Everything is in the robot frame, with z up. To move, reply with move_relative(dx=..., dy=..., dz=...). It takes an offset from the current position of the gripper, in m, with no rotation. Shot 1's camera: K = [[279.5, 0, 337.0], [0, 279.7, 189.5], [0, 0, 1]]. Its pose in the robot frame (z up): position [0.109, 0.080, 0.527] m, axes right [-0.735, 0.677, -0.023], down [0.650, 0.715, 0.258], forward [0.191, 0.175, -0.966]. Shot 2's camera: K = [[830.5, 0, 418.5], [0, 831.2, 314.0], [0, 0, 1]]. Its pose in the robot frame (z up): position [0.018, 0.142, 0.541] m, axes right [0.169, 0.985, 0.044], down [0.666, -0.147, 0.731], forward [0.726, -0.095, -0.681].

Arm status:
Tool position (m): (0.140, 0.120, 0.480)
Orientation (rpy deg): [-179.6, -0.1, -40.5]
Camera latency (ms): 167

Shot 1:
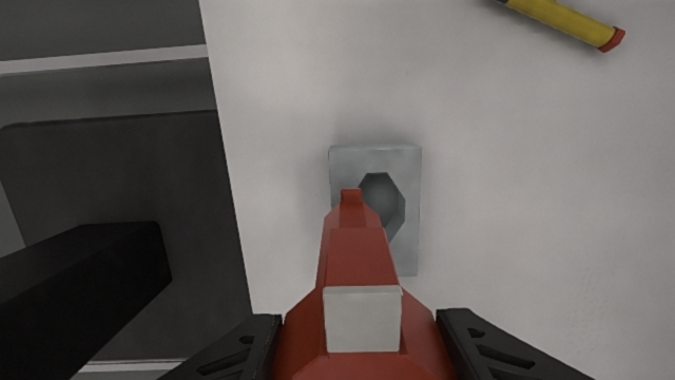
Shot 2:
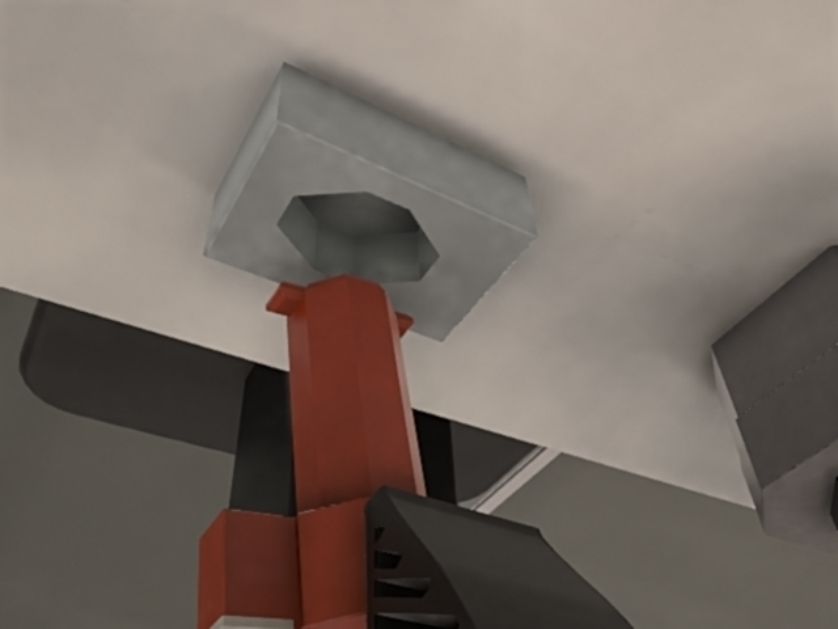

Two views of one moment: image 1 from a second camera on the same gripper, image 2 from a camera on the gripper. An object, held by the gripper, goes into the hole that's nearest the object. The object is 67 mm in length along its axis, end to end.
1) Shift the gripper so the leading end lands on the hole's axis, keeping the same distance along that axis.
move_relative(dx=-0.009, dy=0.006, dz=0.000)
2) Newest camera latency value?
167 ms
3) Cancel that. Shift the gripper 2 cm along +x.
move_relative(dx=0.020, dy=0.000, dz=0.000)
